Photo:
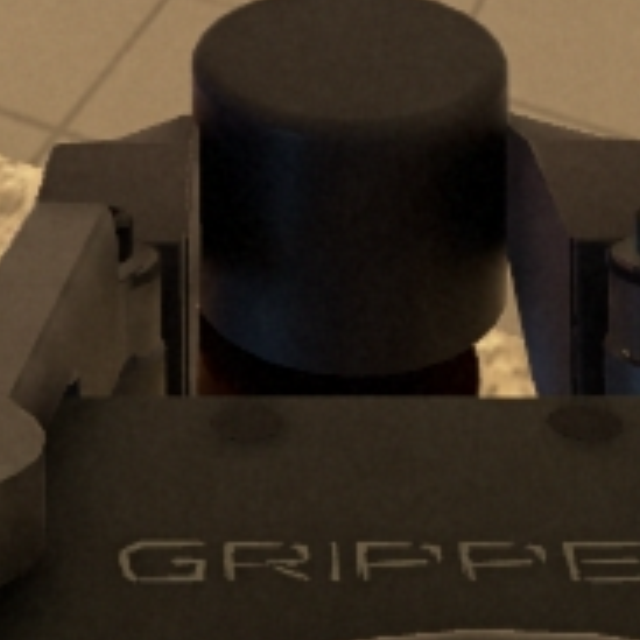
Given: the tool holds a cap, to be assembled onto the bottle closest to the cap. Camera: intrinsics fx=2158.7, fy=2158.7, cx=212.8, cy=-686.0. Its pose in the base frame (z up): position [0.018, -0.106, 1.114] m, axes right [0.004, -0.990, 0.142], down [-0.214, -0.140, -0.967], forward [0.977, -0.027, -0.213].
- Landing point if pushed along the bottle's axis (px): (344, 308)

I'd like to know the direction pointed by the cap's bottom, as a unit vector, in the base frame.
[-0.09, -0.15, -0.98]

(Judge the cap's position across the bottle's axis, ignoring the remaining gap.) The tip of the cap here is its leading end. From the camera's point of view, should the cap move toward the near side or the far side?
Toward the near side.
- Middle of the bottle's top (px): (339, 339)
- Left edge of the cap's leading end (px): (194, 267)

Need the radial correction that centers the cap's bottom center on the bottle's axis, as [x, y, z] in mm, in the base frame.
[-4.6, 0.8, 0.0]
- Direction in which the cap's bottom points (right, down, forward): [0.01, 0.99, 0.13]
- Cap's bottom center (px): (349, 280)
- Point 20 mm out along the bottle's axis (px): (372, 156)

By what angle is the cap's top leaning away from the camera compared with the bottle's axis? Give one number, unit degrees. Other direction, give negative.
3.6

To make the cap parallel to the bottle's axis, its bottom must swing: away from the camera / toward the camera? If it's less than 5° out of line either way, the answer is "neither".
neither
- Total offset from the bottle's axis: 5 mm
